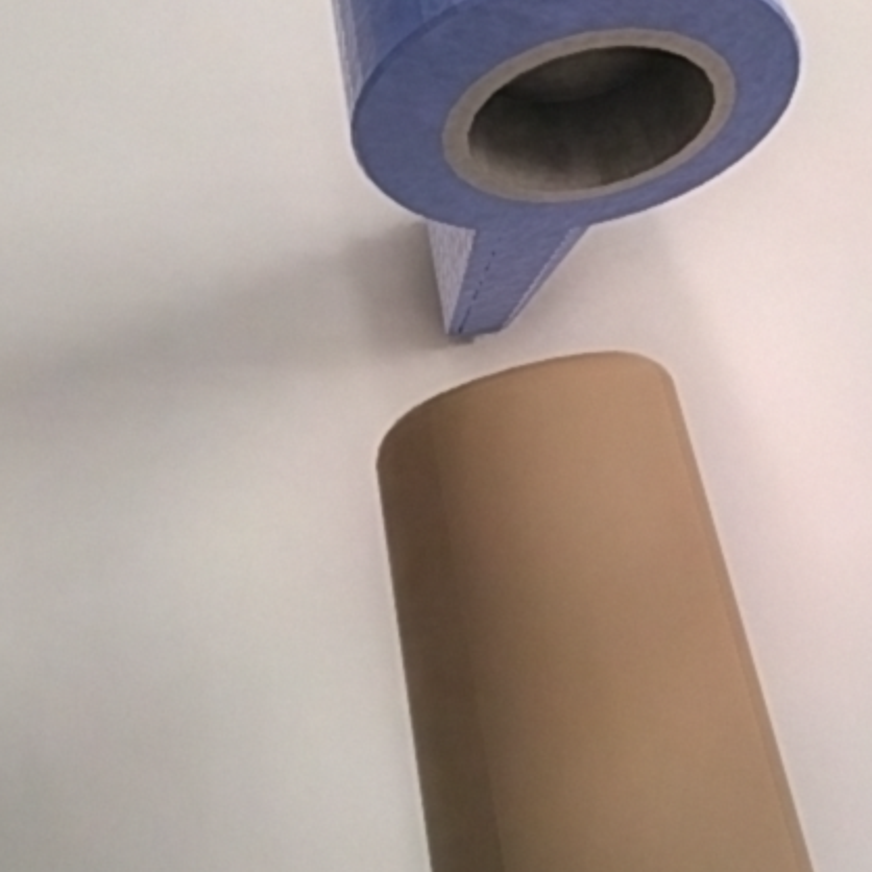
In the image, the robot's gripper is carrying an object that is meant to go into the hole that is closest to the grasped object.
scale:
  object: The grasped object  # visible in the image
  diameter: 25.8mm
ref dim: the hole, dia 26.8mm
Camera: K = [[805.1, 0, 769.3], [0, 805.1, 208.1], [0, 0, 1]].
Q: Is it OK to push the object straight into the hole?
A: Not yet. Move the object 12.8 mm right and 0.8 mm to the far side. Then push it straight in.
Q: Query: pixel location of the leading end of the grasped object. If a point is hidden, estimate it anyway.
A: [528, 395]
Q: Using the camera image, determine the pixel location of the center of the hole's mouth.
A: [597, 126]
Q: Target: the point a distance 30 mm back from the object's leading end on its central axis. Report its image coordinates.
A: [608, 767]
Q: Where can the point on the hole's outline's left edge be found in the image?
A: [469, 154]
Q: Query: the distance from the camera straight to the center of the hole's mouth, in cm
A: 9.0 cm
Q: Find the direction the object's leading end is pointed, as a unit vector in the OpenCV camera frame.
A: [-0.32, -0.87, 0.37]
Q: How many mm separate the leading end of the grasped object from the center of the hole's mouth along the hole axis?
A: 27.0 mm
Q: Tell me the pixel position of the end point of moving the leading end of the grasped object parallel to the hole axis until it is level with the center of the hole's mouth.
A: [475, 148]
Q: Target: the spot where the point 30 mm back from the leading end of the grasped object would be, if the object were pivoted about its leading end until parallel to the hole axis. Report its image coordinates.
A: [609, 768]
